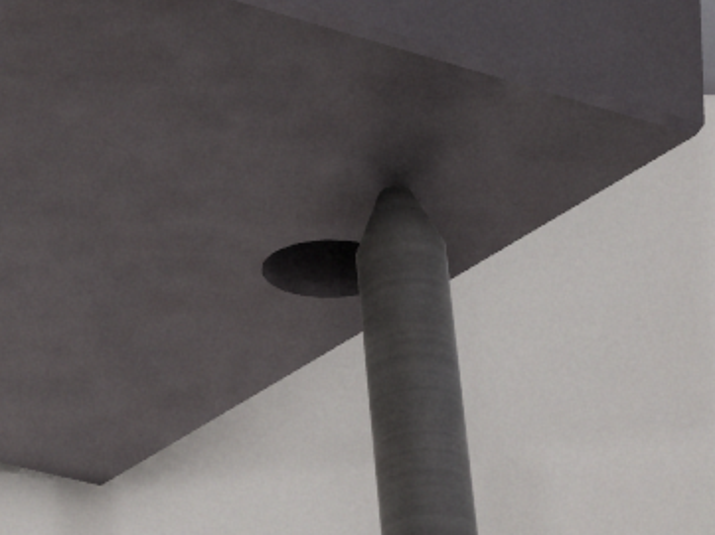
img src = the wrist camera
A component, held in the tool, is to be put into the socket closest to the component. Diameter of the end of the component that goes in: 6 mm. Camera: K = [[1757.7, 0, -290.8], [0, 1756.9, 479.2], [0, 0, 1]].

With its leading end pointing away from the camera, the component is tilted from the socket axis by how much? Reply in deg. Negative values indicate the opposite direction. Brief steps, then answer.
Leading end at (394,190)
20 mm back along its center line: (419,444)
If it were straight, that would be at (387,448)
The difference has a component of 2.5 px towards the camera
At about 5.26 px/mm, that's 2.5 / 5.26 = 0.5 mm
Its back end leans asin(0.5 / 20) = 1° that way, so its leading end points away from the camera
=> +1

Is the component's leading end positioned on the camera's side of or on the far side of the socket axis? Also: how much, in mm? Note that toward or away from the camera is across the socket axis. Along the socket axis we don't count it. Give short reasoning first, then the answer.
Leading end at (394,190), socket at (329,269)
Gap along the axis ≈ 0.4 mm
Pushed straight in, it lands at (394,184)
Its miss has a component of 83.6 px towards the camera
Scale that way ≈ 6.13 px/mm
Offset = 83.6 / 6.13 = 13.6 mm
=> Camera's side, 13.6 mm

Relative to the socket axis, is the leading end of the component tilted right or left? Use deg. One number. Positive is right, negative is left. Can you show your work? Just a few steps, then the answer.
Leading end at (394,190)
20 mm back along its center line: (419,444)
If it were straight, that would be at (387,448)
The difference has a component of 32.3 px right
At about 15.68 px/mm, that's 32.3 / 15.68 = 2.1 mm
Its back end leans asin(2.1 / 20) = 6° that way, so its leading end points left
=> -6

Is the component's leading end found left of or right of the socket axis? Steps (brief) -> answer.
Leading end at (394,190), socket at (329,269)
Gap along the axis ≈ 0.4 mm
Pushed straight in, it lands at (394,184)
Its miss has a component of 62.4 px right
Scale that way ≈ 13.96 px/mm
Offset = 62.4 / 13.96 = 4.5 mm
=> Right
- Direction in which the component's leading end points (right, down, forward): [0.05, -0.93, 0.37]
